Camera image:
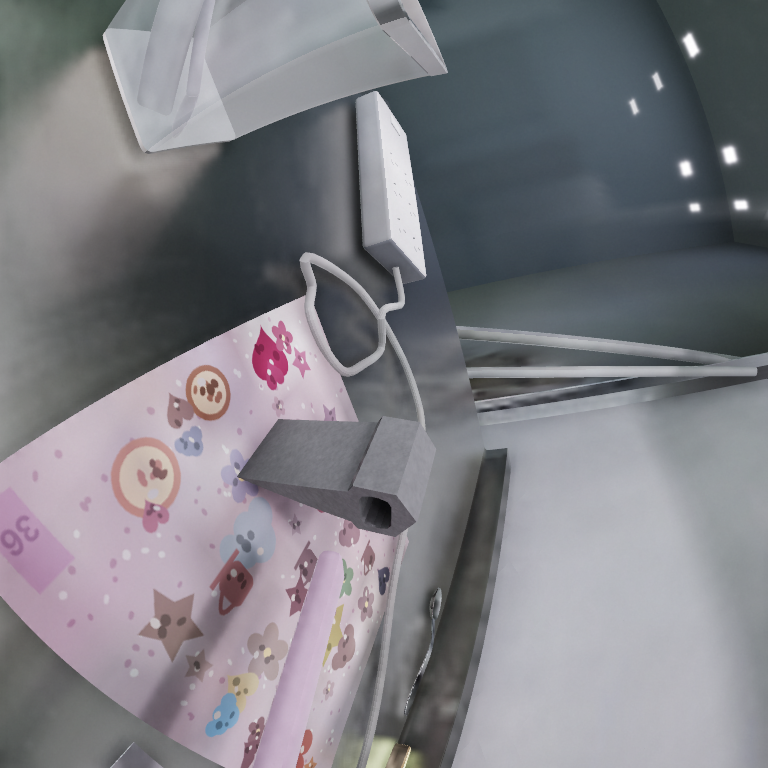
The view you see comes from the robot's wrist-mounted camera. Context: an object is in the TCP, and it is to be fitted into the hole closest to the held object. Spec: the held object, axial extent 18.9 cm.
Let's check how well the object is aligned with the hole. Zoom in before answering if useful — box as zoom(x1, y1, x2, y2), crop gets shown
zoom(250, 440, 510, 700)
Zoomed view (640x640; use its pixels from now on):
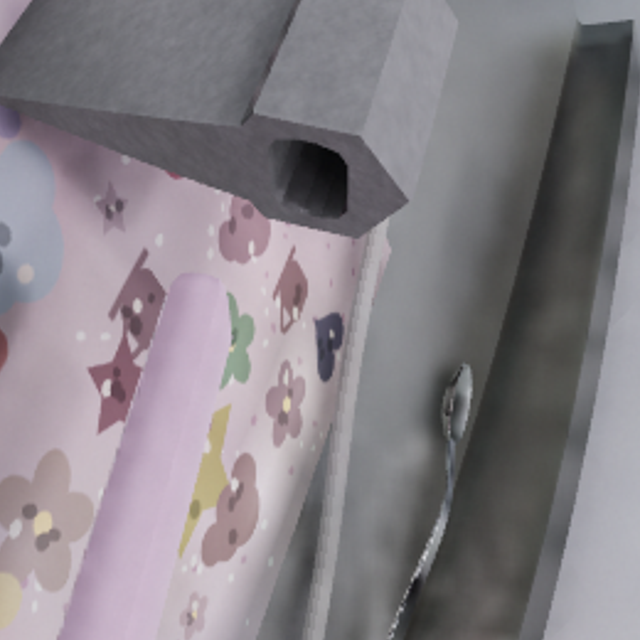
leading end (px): (205, 297)
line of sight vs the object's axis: 56°
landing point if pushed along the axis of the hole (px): (260, 164)
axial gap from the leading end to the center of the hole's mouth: 23.7 mm
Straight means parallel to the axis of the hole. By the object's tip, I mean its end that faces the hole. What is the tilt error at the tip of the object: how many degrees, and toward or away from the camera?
9° away from the camera
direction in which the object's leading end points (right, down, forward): [0.14, -0.46, 0.88]
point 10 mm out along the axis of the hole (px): (288, 234)
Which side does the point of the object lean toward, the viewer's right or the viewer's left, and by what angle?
The viewer's left, 5°
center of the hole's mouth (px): (308, 180)
